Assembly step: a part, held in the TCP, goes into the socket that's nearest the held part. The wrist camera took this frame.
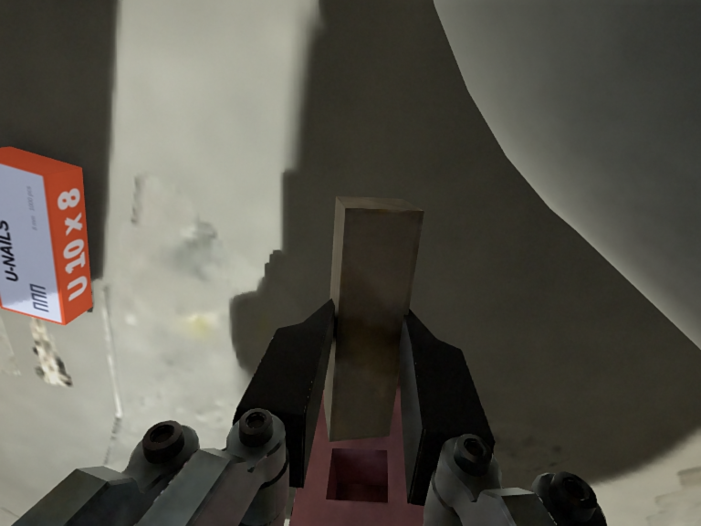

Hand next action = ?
Tilt the part's tail end 7.9° left and 6.4° to the near side, pivoting on its leading end. Turn it 14.4° clockwise, as seen from its tail end. Then slide it straight in.
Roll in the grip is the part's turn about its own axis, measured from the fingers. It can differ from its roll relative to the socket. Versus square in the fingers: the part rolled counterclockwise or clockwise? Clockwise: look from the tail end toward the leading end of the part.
counterclockwise
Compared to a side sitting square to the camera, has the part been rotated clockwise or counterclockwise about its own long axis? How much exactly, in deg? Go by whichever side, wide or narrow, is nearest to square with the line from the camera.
15.4° counterclockwise
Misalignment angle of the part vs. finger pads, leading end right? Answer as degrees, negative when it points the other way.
0.1
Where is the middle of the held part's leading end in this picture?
(354, 418)
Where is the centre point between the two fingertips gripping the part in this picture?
(368, 304)
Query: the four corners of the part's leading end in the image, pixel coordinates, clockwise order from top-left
(323, 402), (376, 398), (389, 436), (328, 442)
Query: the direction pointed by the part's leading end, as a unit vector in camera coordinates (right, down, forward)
[-0.08, 0.93, 0.35]
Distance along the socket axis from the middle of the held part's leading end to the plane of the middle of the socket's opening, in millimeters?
35.3 mm
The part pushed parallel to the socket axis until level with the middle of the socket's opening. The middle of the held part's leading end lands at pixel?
(358, 473)
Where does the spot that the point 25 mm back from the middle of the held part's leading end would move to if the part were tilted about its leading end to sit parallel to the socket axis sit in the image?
(351, 371)
